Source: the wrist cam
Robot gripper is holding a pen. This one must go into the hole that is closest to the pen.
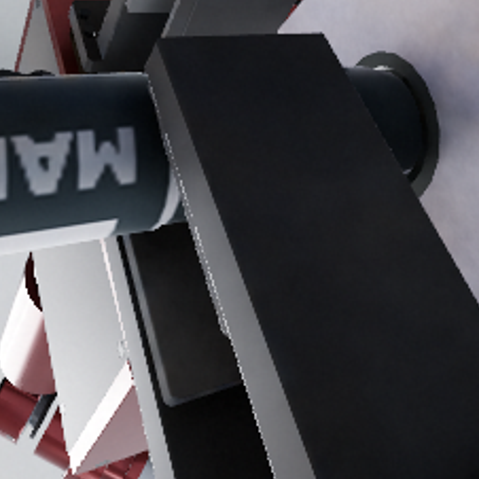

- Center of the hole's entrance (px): x=384, y=128
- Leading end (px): x=382, y=125
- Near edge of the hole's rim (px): x=427, y=123
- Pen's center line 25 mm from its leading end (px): x=268, y=137
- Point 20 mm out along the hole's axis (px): x=297, y=136
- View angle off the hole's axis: 50°
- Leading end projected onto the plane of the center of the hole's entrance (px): x=390, y=125

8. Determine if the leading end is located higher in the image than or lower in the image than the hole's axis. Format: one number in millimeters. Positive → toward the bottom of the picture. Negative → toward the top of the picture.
-0.4

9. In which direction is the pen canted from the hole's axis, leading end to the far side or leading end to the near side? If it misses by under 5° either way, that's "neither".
neither

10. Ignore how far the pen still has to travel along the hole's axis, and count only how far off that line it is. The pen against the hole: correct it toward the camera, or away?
away

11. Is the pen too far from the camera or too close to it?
Too close to the camera, by 2.0 mm.
